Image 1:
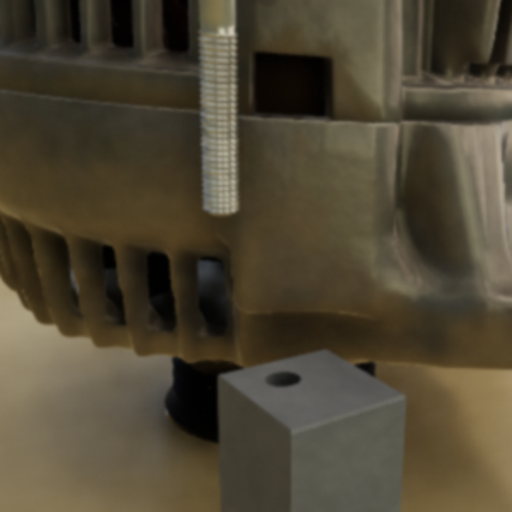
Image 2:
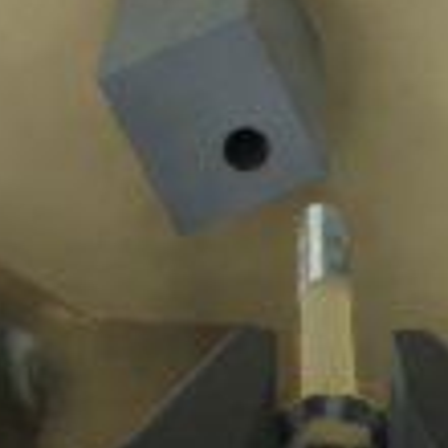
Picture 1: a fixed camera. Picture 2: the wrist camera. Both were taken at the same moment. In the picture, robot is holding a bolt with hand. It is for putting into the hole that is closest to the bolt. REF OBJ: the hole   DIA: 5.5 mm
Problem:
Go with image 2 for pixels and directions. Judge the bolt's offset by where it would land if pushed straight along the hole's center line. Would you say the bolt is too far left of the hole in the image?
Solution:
No

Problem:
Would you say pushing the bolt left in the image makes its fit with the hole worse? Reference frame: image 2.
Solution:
No

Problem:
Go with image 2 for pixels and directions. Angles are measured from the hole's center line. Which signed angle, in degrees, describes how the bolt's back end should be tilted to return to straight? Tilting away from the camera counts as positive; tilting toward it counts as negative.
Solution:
+6.6°

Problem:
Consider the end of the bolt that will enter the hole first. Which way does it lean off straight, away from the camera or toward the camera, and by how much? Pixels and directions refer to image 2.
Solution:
Away from the camera, 6.6°

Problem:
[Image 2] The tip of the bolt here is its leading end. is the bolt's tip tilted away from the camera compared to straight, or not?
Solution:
yes

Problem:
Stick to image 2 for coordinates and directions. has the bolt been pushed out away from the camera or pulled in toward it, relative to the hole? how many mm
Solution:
pulled in toward the camera, 3 mm

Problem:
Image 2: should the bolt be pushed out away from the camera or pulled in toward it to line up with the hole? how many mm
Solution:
pushed out away from the camera, 3 mm
